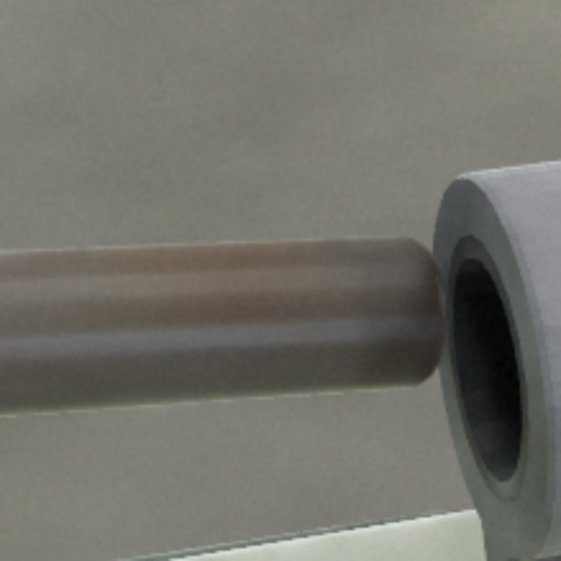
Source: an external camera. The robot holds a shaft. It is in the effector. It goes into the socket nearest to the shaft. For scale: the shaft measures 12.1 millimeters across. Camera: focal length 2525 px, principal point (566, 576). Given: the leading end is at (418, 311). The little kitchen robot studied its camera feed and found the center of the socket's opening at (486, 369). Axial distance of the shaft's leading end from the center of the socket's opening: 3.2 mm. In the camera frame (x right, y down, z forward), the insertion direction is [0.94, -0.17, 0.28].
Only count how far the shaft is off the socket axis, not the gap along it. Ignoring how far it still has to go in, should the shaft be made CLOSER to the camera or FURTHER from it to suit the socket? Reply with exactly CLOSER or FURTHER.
CLOSER

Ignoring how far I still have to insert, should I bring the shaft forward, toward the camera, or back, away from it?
I should bring it forward.

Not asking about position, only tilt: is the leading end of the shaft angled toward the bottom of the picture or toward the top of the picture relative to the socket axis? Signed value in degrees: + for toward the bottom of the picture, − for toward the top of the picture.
4

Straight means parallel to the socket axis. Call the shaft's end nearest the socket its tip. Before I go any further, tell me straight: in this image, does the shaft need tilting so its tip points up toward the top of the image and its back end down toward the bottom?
Yes

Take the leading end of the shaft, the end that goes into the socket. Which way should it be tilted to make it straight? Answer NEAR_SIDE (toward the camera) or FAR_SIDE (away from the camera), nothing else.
NEAR_SIDE

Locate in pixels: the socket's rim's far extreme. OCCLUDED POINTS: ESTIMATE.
(457, 372)

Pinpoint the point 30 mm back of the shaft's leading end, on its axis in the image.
(52, 331)

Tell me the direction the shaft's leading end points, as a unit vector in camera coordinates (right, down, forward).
[0.88, -0.10, 0.46]

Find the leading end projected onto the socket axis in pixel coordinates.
(446, 375)

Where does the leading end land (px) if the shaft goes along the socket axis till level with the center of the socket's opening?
(457, 305)

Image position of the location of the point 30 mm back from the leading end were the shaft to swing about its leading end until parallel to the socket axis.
(41, 366)
